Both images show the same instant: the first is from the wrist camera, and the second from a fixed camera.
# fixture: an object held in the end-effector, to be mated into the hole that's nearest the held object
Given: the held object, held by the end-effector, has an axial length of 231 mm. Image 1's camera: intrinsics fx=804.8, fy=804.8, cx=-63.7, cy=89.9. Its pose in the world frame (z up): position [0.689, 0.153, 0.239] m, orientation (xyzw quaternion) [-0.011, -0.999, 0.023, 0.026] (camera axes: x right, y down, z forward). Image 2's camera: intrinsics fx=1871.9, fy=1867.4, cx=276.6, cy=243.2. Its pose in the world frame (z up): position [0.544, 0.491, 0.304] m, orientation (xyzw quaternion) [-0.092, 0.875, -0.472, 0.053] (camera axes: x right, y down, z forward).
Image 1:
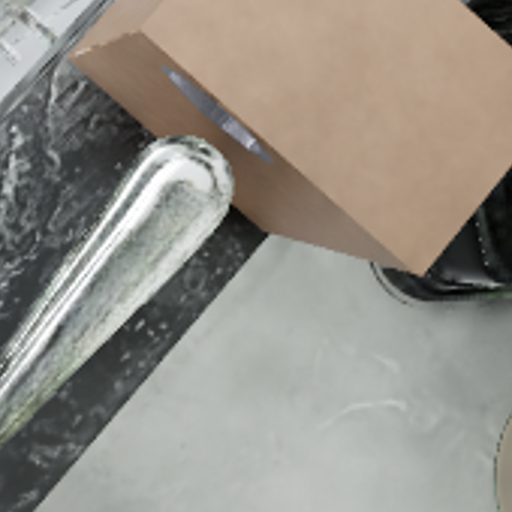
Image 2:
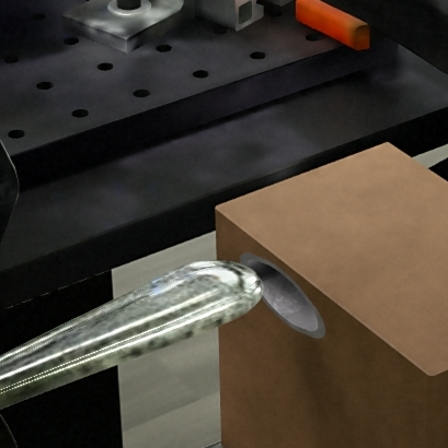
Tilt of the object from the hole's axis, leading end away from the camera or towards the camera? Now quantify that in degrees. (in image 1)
towards, 1°

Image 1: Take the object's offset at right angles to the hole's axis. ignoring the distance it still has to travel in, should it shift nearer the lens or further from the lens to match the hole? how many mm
further from the lens, 9 mm

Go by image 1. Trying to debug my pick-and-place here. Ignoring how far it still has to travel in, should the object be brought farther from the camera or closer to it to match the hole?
Farther

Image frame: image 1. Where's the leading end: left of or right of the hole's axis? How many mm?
right, 4 mm

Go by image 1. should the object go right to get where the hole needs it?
no
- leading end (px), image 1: (215, 149)
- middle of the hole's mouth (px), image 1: (217, 114)
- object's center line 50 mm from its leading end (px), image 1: (60, 330)
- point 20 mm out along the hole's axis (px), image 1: (159, 182)
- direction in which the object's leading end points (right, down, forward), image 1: [0.66, -0.75, 0.04]
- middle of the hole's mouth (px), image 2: (281, 294)
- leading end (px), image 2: (253, 273)
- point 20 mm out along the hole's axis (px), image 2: (207, 325)
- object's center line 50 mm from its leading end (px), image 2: (55, 358)
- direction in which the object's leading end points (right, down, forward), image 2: [0.82, -0.34, 0.47]
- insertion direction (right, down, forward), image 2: [0.82, -0.32, 0.48]
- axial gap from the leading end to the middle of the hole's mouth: 9 mm
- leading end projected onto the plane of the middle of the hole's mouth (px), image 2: (285, 261)
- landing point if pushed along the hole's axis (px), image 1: (241, 118)
